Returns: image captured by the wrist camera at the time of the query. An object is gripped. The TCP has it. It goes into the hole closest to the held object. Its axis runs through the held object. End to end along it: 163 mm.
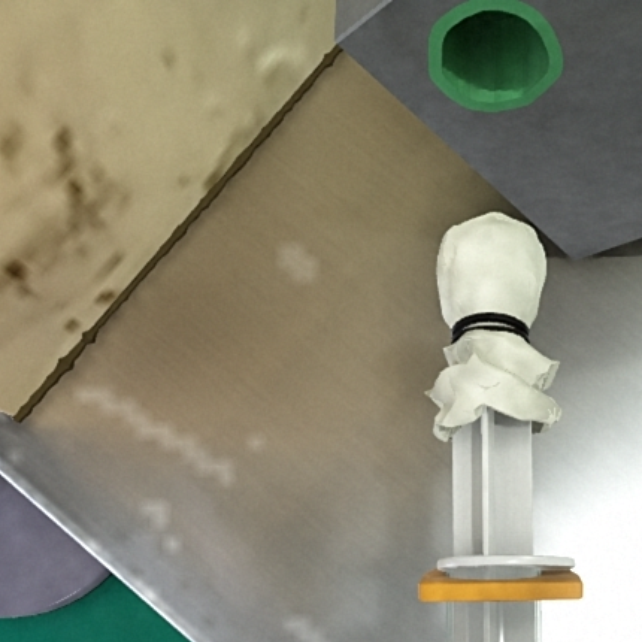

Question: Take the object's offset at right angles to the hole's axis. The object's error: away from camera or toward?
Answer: Toward the camera.
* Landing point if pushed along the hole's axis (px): (499, 39)

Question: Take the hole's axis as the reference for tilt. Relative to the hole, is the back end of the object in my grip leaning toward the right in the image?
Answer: Yes

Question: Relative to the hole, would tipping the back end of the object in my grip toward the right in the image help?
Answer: No
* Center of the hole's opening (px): (494, 61)
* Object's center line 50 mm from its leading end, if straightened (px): (479, 509)
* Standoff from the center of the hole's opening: 35 mm
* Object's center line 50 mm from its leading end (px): (494, 509)
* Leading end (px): (491, 229)

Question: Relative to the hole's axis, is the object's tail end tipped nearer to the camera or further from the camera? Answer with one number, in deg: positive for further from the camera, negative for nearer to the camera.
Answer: -1

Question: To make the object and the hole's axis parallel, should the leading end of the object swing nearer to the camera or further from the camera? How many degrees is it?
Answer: Nearer, 1°
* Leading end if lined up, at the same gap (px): (486, 243)
